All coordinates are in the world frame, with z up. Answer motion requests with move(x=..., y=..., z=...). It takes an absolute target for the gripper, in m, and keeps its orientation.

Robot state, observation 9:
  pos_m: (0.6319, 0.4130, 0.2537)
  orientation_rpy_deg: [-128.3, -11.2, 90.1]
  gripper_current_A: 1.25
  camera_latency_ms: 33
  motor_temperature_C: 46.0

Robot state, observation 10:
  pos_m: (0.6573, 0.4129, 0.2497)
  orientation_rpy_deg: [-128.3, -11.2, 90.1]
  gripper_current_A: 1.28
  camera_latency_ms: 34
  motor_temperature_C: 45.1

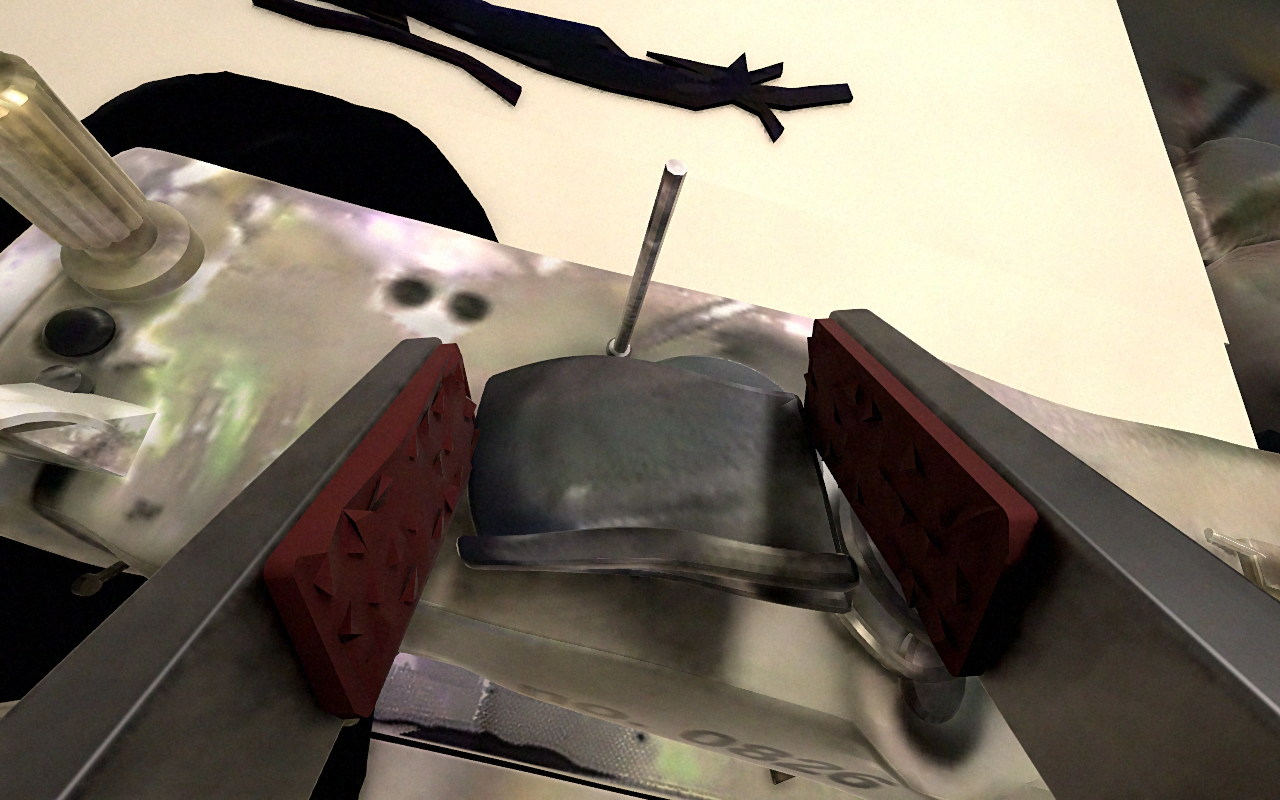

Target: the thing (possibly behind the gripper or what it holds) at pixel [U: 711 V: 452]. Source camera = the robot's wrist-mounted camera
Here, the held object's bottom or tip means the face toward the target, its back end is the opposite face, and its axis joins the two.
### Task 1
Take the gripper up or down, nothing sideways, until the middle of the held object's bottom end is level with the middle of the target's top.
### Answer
move(x=0.6573, y=0.4129, z=0.2353)

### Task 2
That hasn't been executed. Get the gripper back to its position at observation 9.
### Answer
move(x=0.6319, y=0.4130, z=0.2537)
